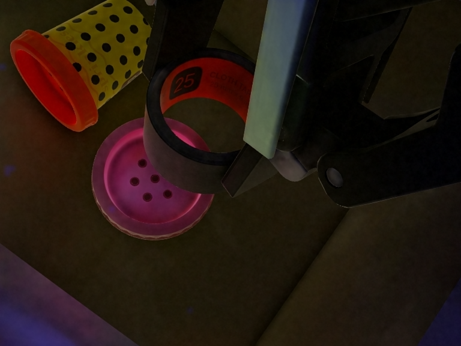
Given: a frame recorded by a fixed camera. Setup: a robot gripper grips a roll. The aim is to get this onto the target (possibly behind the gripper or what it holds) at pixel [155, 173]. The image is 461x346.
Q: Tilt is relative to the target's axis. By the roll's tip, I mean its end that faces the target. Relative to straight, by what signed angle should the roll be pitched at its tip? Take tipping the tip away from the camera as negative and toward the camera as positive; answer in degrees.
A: -9°
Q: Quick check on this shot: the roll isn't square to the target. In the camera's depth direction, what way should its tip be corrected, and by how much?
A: Away from the camera, 9°
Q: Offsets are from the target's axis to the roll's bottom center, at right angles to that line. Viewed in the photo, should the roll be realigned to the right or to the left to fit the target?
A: Left
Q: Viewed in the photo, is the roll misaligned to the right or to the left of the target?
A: Right
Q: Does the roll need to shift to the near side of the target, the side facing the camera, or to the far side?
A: near
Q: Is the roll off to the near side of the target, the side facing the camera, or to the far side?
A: far
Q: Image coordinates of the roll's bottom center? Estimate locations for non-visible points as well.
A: (203, 138)
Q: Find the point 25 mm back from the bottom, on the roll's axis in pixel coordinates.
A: (215, 104)
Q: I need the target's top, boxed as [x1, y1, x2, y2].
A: [92, 116, 215, 235]
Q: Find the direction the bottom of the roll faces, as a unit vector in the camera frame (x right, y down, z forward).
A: [-0.20, 0.39, 0.90]
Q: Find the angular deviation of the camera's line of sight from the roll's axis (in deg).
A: 29 deg
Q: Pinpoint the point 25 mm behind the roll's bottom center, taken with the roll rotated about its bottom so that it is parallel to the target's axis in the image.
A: (212, 115)
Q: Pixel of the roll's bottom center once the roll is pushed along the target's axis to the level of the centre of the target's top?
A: (199, 150)
